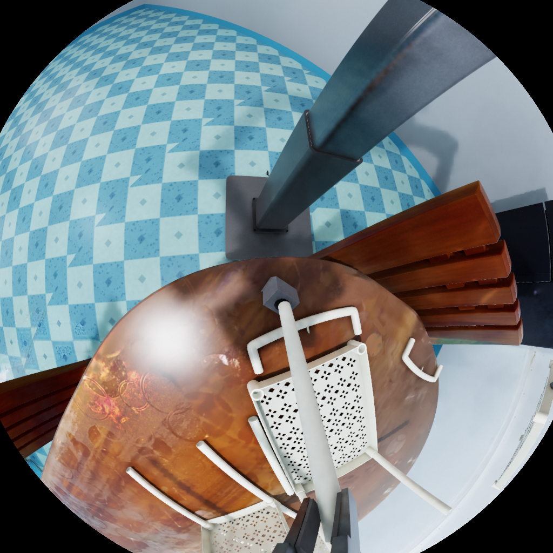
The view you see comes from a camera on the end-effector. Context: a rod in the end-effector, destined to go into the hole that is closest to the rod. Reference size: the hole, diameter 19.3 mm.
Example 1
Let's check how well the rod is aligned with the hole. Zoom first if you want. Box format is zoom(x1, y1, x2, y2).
zoom(230, 270, 330, 370)
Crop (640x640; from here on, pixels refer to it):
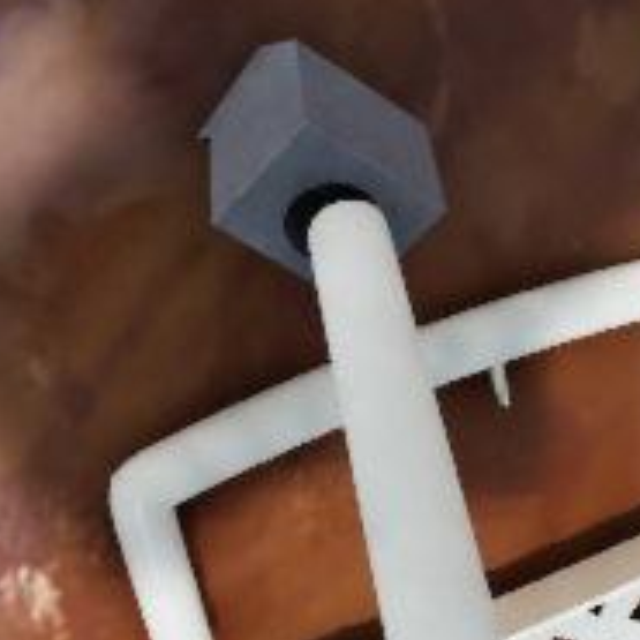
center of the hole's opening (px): (332, 222)
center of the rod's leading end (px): (347, 232)
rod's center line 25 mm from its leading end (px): (366, 312)
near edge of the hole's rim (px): (326, 183)
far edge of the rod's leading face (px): (352, 264)
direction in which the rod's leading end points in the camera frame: [-0.10, -0.46, 0.88]
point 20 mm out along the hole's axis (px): (340, 286)
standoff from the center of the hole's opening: 4.4 mm
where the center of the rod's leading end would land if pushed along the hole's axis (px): (345, 219)
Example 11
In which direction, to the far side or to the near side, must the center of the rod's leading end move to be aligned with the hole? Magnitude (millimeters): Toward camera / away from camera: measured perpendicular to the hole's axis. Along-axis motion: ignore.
0.3 mm to the far side
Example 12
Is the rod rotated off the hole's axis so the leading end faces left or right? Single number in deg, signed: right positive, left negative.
-3
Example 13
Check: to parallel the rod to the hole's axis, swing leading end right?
yes
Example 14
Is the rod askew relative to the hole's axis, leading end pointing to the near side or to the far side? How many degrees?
1° to the far side
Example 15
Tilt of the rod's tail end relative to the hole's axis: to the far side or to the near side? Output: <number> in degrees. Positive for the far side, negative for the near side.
-1
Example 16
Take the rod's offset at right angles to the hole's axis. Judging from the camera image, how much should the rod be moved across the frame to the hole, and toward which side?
2.7 mm toward the left
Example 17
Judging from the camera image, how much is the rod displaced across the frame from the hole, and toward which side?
2.7 mm toward the right
